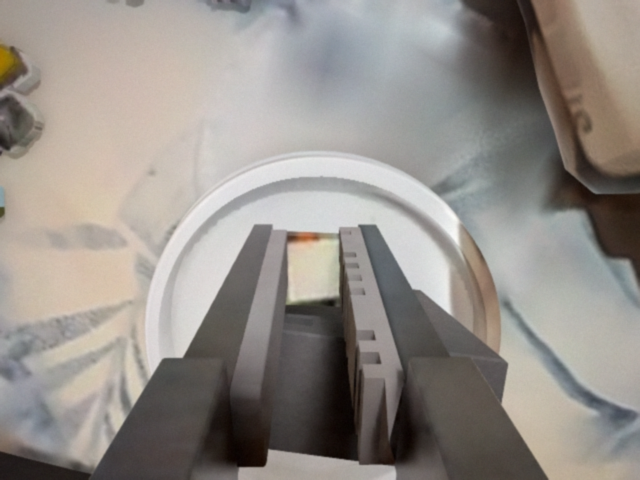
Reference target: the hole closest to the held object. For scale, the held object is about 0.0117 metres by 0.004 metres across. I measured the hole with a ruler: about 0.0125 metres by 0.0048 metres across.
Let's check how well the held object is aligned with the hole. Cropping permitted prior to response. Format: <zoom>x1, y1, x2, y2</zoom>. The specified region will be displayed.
<zoom>210, 180, 390, 360</zoom>
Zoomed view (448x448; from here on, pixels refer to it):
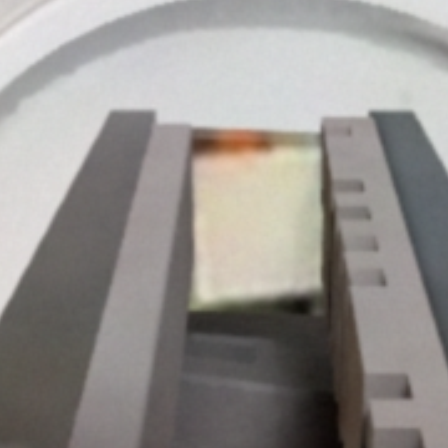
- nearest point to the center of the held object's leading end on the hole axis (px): (183, 301)
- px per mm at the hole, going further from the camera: 3.5
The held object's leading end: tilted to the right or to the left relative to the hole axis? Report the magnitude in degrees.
5 degrees right
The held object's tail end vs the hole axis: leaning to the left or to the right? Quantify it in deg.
5 degrees left
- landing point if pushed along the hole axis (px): (251, 346)
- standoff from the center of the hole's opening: 3.6 mm
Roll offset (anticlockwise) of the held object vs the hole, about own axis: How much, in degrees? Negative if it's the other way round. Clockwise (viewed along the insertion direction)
3
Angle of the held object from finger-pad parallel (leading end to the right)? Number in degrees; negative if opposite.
-3
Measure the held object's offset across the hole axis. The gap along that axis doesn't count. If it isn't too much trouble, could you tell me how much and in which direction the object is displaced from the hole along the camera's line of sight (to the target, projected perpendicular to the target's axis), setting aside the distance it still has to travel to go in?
2.6 mm away from the camera
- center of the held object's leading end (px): (257, 303)
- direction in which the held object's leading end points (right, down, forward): [-0.05, 0.97, 0.23]
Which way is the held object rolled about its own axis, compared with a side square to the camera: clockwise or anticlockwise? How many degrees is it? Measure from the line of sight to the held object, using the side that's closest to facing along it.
1 degree anticlockwise
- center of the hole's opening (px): (178, 345)
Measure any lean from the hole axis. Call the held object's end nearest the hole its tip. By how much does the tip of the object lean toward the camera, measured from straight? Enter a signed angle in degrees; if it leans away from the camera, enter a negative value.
-9°
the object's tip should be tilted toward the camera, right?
yes
